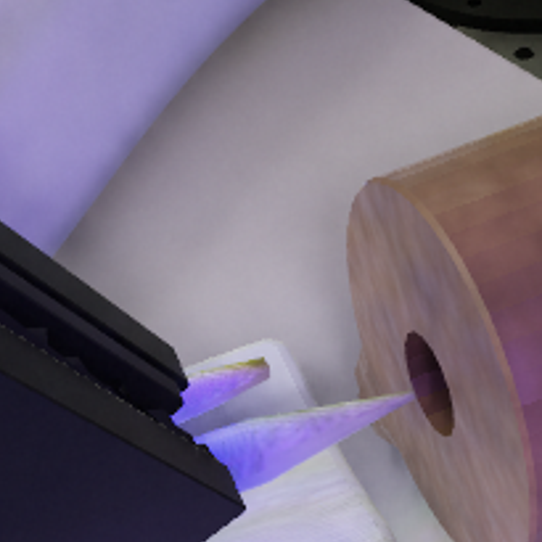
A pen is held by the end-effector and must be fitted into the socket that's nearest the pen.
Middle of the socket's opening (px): [428, 384]
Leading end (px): [412, 394]
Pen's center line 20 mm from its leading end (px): [257, 451]
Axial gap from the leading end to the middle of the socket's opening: 1.7 mm
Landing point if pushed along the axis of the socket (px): [425, 389]
